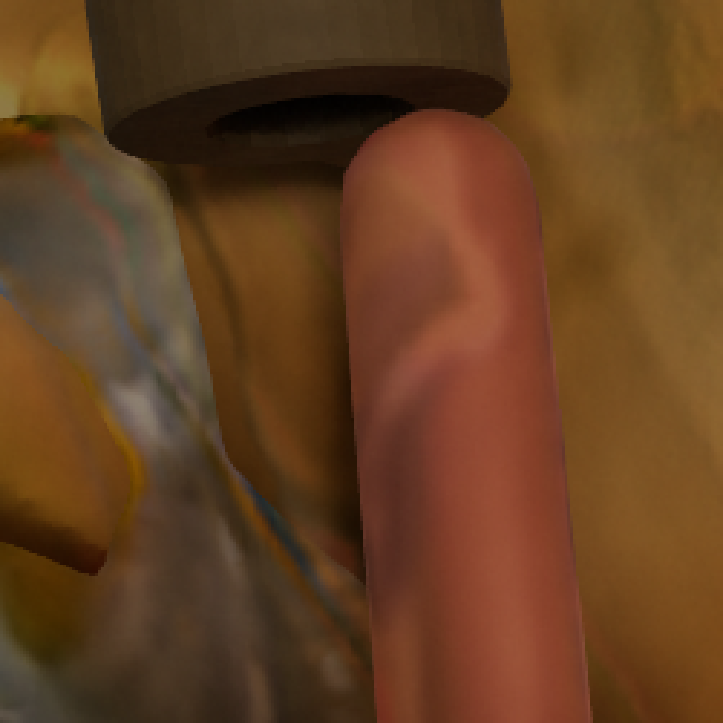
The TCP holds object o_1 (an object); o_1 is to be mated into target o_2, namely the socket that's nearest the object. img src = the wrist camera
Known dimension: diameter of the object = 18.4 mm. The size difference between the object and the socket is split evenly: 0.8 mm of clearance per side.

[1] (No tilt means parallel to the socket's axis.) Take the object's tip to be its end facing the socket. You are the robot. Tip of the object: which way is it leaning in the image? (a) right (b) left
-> a

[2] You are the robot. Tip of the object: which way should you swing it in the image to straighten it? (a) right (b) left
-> b

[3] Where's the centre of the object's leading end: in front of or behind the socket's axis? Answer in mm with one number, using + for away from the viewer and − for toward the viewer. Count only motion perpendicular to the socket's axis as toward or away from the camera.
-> -3

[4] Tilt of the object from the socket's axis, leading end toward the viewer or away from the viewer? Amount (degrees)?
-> away, 15.7°

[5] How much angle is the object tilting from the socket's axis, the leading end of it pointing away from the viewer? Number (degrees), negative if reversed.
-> +15.7

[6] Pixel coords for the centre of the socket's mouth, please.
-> (310, 121)

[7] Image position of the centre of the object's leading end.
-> (429, 118)

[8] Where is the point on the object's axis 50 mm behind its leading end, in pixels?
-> (476, 642)

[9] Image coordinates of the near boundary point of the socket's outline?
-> (302, 96)

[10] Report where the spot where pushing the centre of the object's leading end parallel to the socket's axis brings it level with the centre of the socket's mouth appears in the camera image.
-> (427, 99)

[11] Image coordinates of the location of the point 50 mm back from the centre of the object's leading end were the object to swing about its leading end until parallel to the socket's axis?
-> (493, 639)
